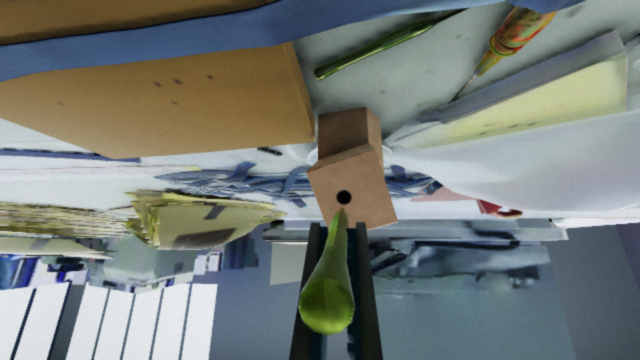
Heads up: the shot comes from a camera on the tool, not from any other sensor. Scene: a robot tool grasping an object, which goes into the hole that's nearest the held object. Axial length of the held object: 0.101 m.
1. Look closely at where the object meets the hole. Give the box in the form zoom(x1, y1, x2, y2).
zoom(290, 150, 390, 250)
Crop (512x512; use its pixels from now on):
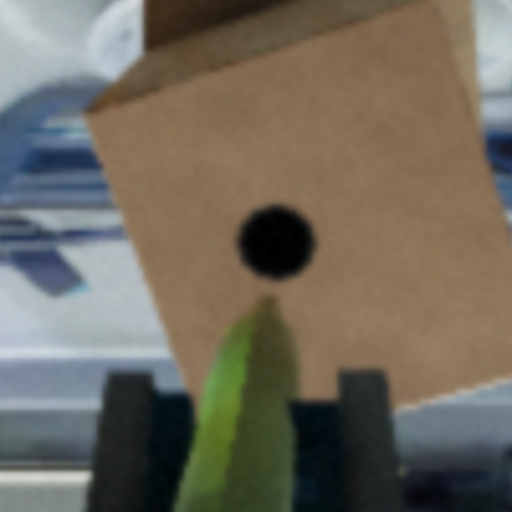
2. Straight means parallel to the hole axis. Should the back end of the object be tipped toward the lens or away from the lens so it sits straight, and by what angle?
Away from the lens, 10°
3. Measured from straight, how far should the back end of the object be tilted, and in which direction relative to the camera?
10°, away from the camera
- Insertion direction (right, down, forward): [0.13, -0.22, 0.97]
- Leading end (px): (267, 307)
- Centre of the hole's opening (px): (276, 243)
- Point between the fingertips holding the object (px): (251, 435)
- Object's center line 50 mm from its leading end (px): (248, 420)
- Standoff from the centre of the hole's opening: 25.8 mm
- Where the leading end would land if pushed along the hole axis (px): (274, 243)
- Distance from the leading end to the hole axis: 0.3 mm
